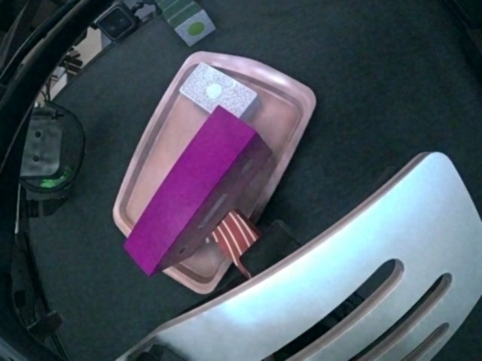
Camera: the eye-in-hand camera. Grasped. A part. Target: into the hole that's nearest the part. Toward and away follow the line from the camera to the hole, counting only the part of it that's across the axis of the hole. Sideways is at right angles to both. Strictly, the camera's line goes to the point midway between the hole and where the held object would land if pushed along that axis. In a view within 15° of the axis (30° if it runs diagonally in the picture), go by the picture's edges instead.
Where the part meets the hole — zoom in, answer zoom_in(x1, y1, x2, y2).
zoom_in(190, 170, 290, 270)
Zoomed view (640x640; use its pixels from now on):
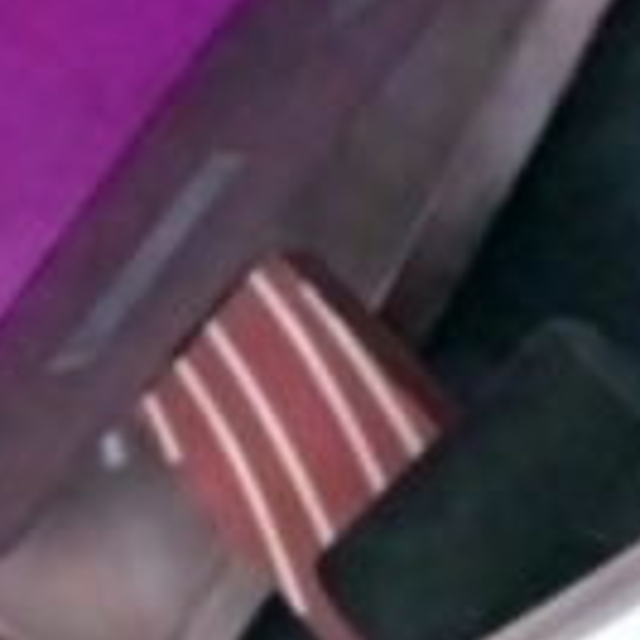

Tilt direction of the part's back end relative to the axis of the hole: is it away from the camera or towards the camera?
Towards

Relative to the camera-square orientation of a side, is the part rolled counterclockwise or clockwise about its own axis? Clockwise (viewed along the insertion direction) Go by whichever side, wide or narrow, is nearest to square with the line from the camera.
Counterclockwise

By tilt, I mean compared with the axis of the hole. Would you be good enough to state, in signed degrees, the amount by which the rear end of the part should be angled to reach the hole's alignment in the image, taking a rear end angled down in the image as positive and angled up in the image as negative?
-7.1°

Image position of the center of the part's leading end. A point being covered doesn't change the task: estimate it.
(219,329)

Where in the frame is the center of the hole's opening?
(146,263)

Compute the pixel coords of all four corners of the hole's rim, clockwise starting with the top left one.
(202,170), (233,170), (96,347), (60,357)

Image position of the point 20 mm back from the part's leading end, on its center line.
(332,460)

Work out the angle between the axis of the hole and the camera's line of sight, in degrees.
74.9 degrees

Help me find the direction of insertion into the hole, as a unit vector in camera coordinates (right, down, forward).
[-0.74, -0.62, 0.26]

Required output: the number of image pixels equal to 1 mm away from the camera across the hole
2.3

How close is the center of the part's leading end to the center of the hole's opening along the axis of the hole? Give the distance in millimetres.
11.4 mm

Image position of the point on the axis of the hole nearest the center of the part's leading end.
(219,329)

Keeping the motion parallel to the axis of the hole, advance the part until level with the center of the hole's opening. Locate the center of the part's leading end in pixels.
(147,264)
